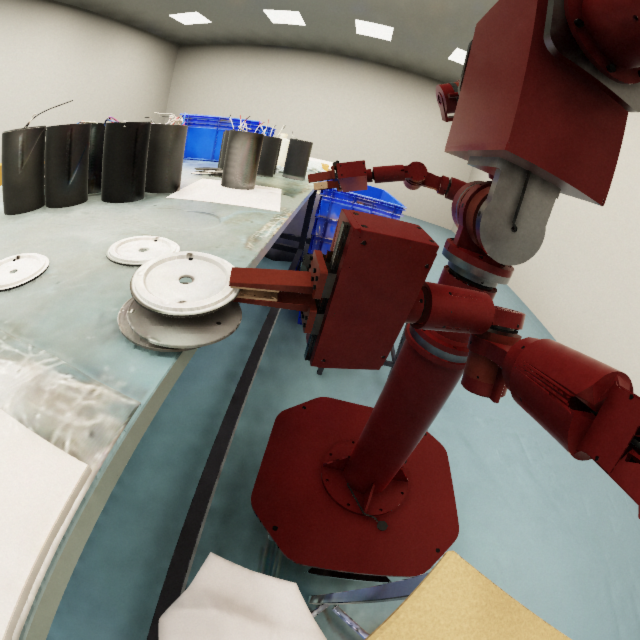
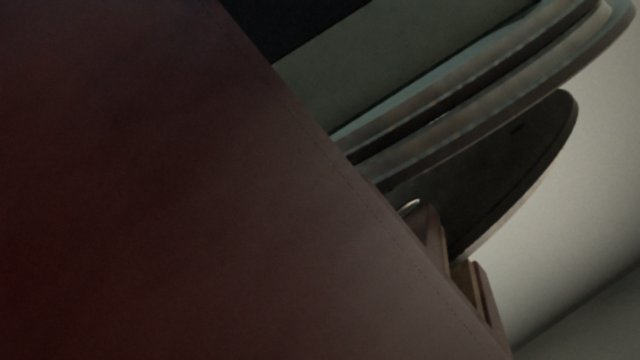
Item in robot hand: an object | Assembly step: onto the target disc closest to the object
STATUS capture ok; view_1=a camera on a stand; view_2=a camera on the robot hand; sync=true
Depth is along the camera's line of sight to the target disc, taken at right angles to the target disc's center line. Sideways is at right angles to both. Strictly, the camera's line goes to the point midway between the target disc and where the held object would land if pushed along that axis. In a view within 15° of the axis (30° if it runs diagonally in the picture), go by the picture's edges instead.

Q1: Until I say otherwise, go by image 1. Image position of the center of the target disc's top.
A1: (184, 308)

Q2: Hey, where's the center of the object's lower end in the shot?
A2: (185, 281)

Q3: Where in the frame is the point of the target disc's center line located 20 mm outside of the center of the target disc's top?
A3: (184, 286)

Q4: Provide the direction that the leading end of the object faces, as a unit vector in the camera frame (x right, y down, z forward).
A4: [-0.23, 0.76, 0.60]

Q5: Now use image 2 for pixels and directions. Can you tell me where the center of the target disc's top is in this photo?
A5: (437, 121)

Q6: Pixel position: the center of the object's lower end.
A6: (400, 212)

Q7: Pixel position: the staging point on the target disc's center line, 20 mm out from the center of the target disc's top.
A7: (481, 194)

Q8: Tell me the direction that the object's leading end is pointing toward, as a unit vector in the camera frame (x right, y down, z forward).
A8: [-0.63, -0.77, -0.12]

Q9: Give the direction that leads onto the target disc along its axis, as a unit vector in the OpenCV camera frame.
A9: [-0.53, -0.84, -0.13]

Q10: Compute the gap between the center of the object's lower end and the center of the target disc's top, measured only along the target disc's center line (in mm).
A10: 14.9 mm

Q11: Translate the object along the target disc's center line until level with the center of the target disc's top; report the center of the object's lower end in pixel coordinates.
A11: (367, 160)

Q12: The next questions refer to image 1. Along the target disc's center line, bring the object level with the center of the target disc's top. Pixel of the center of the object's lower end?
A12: (185, 297)

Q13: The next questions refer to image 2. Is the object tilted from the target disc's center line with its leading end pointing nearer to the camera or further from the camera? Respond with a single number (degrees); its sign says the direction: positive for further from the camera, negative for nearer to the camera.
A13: 0.0

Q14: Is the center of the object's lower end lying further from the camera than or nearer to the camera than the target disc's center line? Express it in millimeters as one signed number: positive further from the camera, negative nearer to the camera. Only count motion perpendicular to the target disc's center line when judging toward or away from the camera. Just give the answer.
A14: 5.0

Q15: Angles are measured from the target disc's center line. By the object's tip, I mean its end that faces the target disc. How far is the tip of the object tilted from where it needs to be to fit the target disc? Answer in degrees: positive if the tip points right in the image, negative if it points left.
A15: -7.1°

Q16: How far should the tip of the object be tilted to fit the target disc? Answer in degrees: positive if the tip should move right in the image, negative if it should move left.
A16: +7.1°
